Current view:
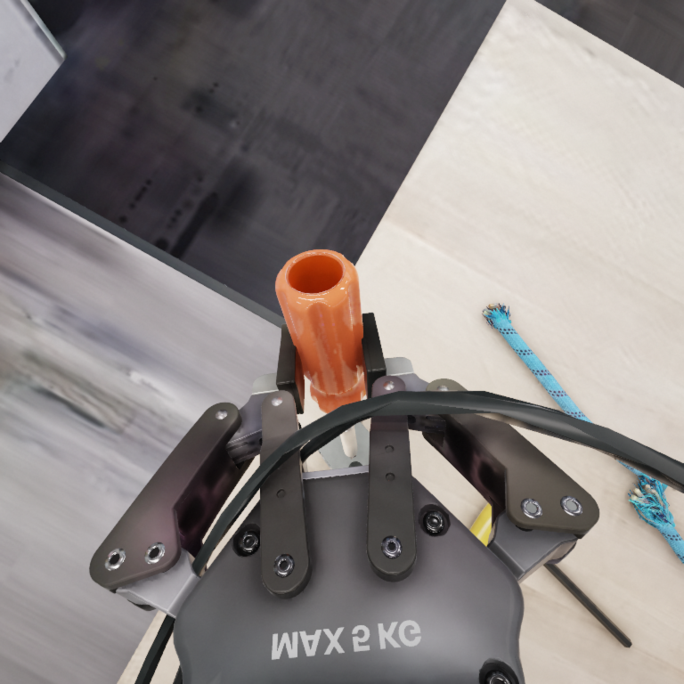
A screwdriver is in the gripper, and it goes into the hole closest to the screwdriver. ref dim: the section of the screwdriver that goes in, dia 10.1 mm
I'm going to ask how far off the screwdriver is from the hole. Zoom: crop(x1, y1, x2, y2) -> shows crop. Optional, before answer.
crop(290, 430, 390, 530)
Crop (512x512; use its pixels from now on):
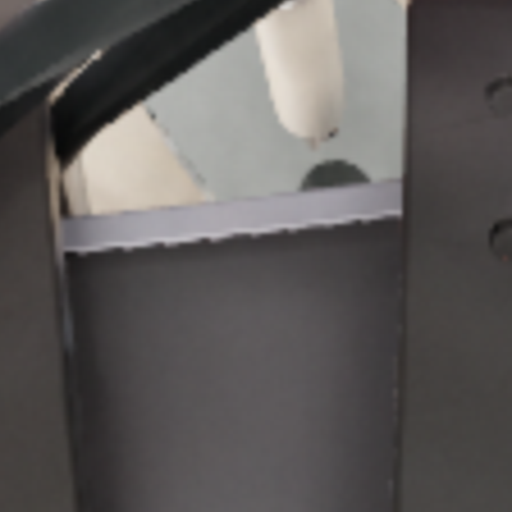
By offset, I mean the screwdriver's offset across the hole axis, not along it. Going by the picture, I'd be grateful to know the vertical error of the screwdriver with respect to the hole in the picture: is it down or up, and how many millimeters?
Up, 3.6 mm
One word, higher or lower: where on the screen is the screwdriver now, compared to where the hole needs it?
higher
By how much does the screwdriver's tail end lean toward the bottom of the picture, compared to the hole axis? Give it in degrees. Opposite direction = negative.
-5
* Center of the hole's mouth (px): (335, 199)
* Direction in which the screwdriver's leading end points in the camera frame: [0.09, 0.58, 0.81]
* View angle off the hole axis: 12°
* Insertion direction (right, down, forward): [0.09, 0.50, 0.86]
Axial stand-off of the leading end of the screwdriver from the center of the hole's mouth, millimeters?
Hard to tell from nearly end-on: roughly 0 to 32 mm. A side view would settle it.
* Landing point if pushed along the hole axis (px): (329, 175)
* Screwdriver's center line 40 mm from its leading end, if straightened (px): (296, 62)
